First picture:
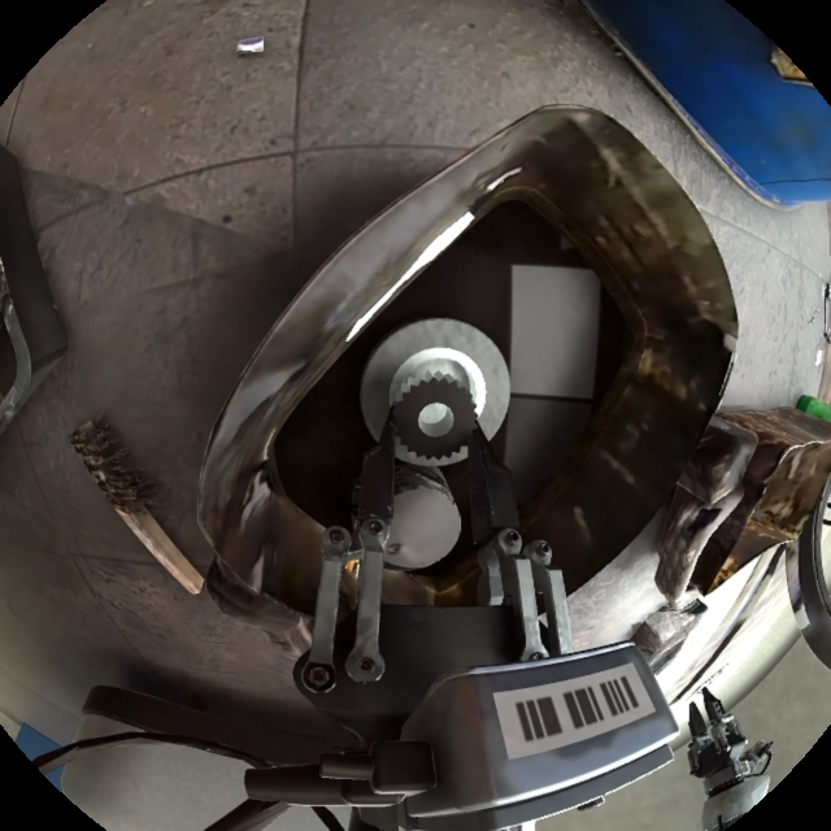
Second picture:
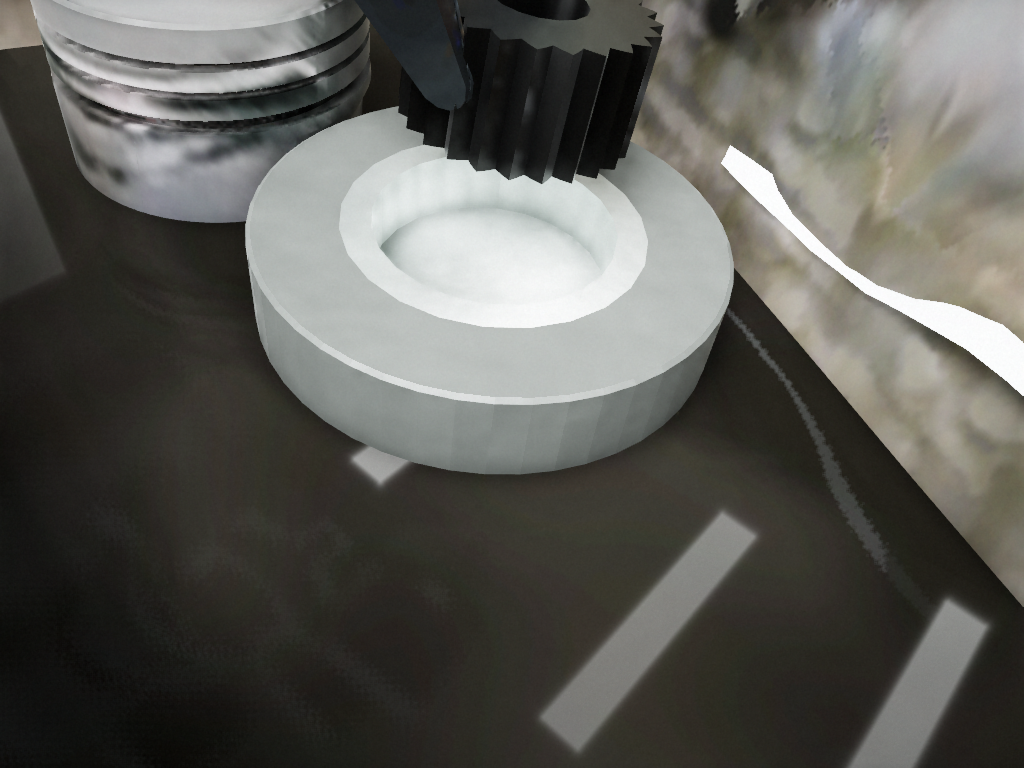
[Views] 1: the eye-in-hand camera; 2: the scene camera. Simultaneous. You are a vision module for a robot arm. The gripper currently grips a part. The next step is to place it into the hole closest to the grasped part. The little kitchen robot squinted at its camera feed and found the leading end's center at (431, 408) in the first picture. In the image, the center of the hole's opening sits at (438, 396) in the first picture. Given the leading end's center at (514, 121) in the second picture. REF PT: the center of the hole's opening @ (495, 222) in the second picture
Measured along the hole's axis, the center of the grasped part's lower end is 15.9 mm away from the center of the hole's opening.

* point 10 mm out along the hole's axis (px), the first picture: (442, 402)
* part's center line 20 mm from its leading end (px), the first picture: (436, 419)
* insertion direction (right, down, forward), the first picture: [-0.15, -0.32, 0.94]
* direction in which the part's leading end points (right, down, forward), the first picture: [-0.06, -0.27, 0.96]
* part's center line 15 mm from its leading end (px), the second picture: (532, 33)
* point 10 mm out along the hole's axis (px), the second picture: (501, 173)
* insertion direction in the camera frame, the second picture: [-0.11, 0.68, 0.72]
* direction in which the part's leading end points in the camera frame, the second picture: [-0.19, 0.72, 0.67]
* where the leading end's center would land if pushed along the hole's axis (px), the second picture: (504, 199)
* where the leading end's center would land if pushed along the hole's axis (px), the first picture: (425, 399)
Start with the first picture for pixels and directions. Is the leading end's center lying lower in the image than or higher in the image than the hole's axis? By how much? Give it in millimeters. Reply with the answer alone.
lower, 1.3 mm
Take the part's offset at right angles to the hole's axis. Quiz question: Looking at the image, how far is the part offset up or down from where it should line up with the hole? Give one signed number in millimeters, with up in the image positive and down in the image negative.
-1.3 mm
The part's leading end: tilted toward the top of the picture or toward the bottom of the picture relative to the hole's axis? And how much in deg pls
down, 3°
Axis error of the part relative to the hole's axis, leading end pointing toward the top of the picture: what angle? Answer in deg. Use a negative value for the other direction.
-3
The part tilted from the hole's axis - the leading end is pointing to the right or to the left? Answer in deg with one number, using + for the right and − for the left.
5
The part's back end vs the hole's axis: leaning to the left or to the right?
left
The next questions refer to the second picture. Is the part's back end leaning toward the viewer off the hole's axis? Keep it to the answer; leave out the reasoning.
no
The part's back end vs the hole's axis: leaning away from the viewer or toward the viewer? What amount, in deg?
away, 4°
